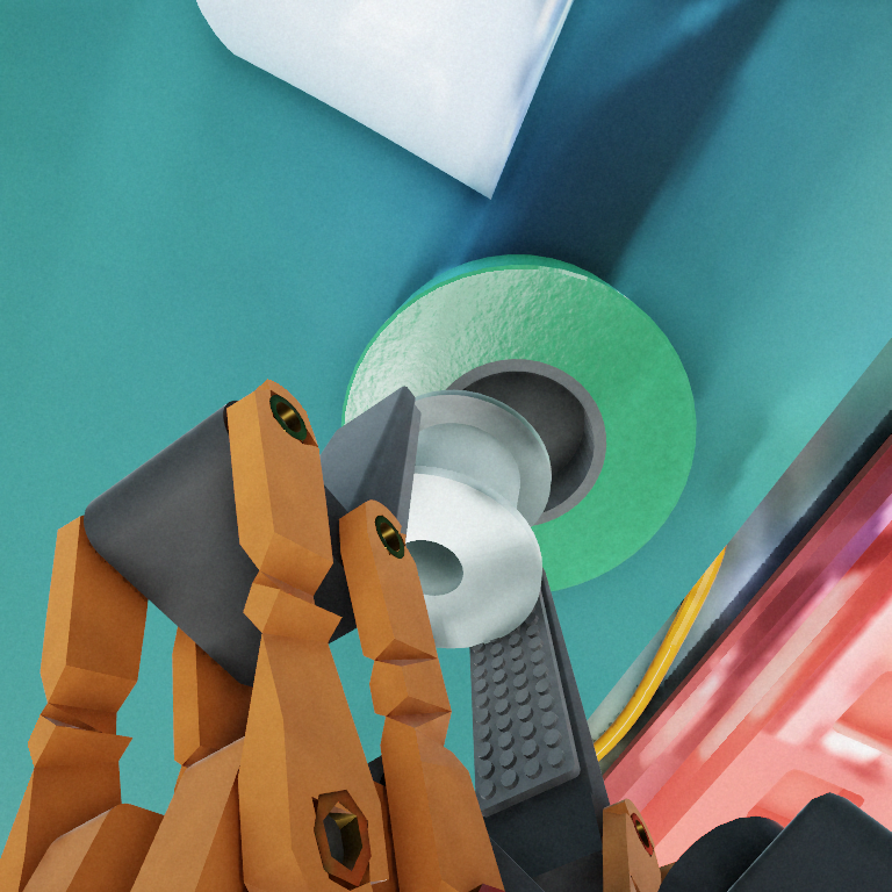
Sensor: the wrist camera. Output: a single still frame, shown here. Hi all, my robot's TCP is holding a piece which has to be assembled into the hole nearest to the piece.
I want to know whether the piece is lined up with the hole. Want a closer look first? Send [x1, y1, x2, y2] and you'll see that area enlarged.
[230, 120, 680, 570]
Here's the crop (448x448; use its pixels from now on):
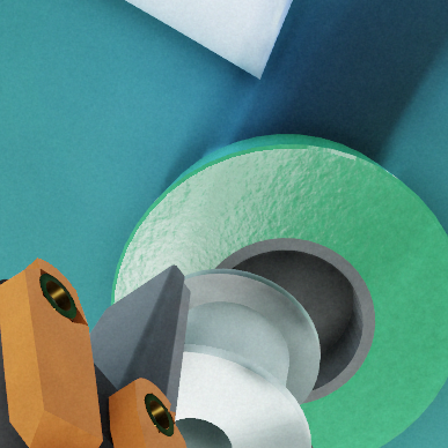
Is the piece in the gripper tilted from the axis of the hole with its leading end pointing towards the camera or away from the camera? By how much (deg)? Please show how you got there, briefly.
If it were straight, the piece would be seen about 24° from end-on
It's seen about 34° from end-on
Its rear end leans 34 - 24 = 10° away from the camera, so its leading end points towards the camera
Answer: 10° towards
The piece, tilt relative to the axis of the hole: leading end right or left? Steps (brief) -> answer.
Leading end at (229, 350)
30 mm back along its center line: (206, 418)
If it were straight, that would be at (221, 403)
The difference has a component of 15.2 px left
At about 4.29 px/mm, that's 15.2 / 4.29 = 3.5 mm
Its rear end leans asin(3.5 / 30) = 7° that way, so its leading end points right
Answer: right
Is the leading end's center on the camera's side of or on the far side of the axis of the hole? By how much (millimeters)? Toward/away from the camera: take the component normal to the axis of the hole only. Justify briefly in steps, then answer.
Leading end at (229, 350), hole at (283, 326)
Gap along the axis ≈ 32.2 mm
Pushed straight in, it lands at (234, 310)
Its miss has a component of 14.4 px towards the camera
Scale that way ≈ 2.86 px/mm
Offset = 14.4 / 2.86 = 5.0 mm
Answer: 5.0 mm to the camera's side
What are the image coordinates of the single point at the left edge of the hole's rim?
(205, 323)
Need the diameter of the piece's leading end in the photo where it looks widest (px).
181
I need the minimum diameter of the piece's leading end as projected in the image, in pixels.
148
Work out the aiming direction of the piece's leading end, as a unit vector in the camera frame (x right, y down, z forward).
[0.20, -0.50, 0.84]
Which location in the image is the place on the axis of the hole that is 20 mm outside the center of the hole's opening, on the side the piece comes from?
(284, 351)
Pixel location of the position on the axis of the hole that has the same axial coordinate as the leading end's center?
(285, 369)
